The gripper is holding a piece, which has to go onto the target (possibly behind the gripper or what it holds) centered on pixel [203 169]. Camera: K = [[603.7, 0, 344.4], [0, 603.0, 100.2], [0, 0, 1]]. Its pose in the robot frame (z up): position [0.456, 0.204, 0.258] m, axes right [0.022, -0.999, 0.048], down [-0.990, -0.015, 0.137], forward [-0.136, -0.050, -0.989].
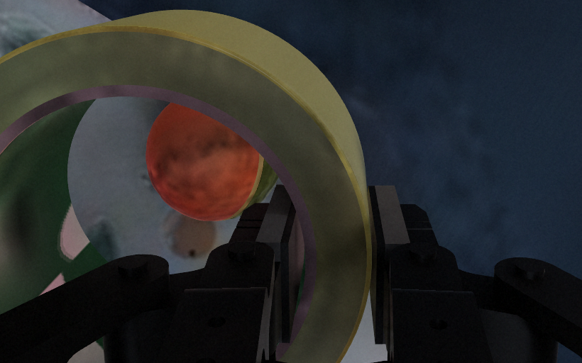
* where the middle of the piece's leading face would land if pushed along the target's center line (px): (203, 169)
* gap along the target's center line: 17.7 mm
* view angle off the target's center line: 18°
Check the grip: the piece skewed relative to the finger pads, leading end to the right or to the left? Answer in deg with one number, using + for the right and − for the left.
0
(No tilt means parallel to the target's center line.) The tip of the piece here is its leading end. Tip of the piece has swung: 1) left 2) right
2
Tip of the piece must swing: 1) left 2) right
1
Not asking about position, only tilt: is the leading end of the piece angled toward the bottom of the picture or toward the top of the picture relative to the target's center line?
up
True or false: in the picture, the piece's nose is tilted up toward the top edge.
True
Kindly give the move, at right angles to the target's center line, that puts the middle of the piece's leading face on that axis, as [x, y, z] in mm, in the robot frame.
[0.0, 0.0, 0.0]
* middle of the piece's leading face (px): (192, 184)
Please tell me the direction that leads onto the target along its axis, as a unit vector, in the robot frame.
[0.00, 0.00, -1.00]
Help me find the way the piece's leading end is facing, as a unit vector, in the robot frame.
[0.08, -0.05, -1.00]
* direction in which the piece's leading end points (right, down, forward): [0.01, -0.22, 0.98]
